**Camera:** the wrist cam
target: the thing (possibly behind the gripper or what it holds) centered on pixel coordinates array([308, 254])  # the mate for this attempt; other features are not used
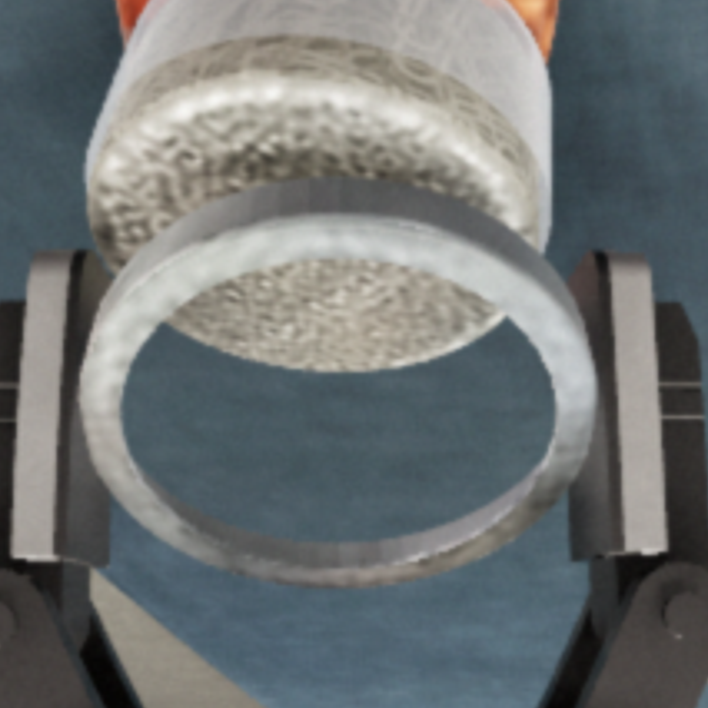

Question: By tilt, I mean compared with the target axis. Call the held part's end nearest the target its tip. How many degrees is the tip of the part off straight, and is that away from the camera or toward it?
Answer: 16°, away from the camera

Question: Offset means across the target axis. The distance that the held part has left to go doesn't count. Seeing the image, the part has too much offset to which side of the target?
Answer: The right

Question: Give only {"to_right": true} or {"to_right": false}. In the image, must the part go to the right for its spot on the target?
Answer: {"to_right": false}

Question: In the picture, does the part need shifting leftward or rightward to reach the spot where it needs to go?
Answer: It needs shifting leftward.

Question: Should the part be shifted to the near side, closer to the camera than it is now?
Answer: Yes

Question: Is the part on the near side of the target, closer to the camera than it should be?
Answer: No

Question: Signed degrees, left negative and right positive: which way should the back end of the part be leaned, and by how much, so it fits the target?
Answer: -4°

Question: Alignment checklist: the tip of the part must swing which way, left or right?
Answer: right
